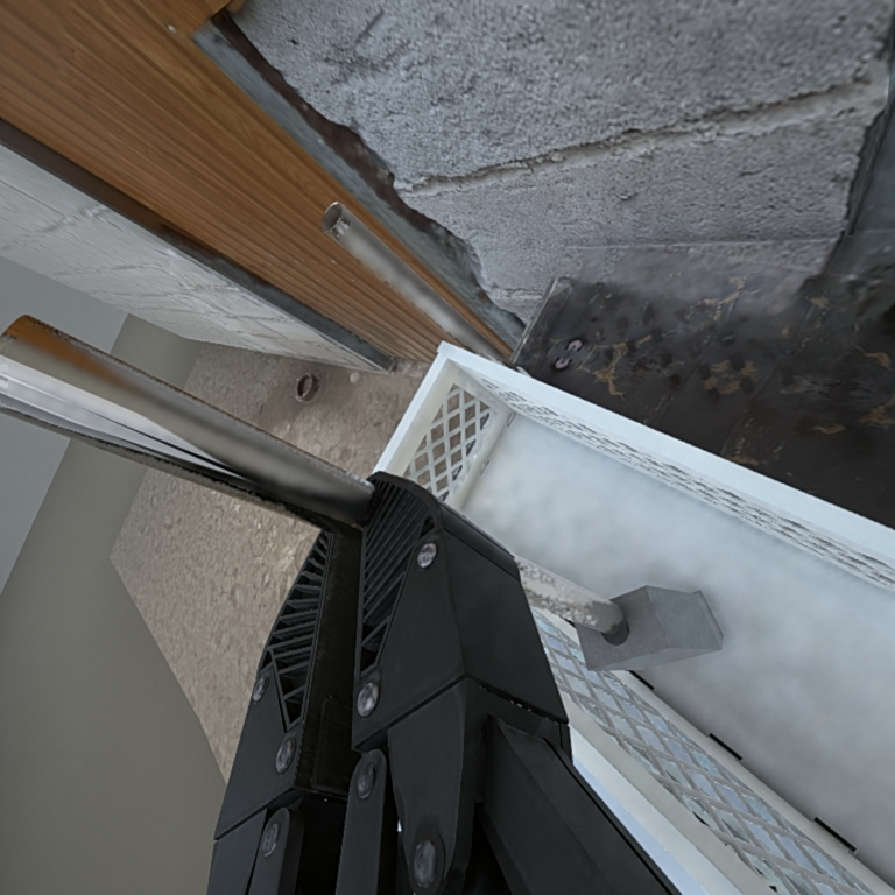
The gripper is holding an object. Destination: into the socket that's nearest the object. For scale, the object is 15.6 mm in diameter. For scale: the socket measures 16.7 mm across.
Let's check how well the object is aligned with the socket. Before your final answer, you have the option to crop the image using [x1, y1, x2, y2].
[510, 520, 650, 660]
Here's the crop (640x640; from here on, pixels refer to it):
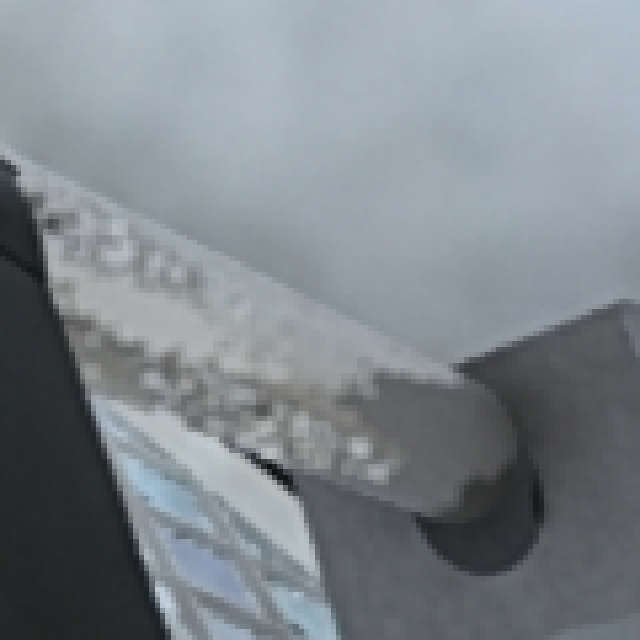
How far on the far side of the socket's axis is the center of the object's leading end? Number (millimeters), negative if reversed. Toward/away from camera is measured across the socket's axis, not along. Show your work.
Leading end at [446, 445], socket at [473, 492]
Gap along the axis ≈ 2.9 mm
Pushed straight in, it lands at [461, 447]
Its miss has a component of 8.8 px further from the camera
Scale that way ≈ 8.06 px/mm
Offset = 8.8 / 8.06 = 1.1 mm
So: 1.1
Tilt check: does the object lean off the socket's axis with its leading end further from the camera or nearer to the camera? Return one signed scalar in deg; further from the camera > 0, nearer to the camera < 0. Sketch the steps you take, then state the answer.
If it were straight, the object would be seen about 34° from end-on
It's seen about 23° from end-on
Its rear end leans 34 - 23 = 11° nearer to the camera, so its leading end points further from the camera
So: 11
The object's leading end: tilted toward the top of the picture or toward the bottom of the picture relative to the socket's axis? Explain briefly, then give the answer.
Leading end at [446, 445]
50 mm back along its center line: [231, 353]
If it were straight, that would be at [137, 414]
The difference has a component of 67.3 px toward the top of the picture
At about 11.09 px/mm, that's 67.3 / 11.09 = 6.1 mm
Its rear end leans asin(6.1 / 50) = 7° that way, so its leading end points toward the bottom of the picture
So: down
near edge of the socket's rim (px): [543, 499]
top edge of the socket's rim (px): [468, 411]
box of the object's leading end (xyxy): [378, 372, 517, 520]
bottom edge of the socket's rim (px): [478, 575]
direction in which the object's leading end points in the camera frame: [0.65, 0.43, 0.63]
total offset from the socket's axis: 4.7 mm
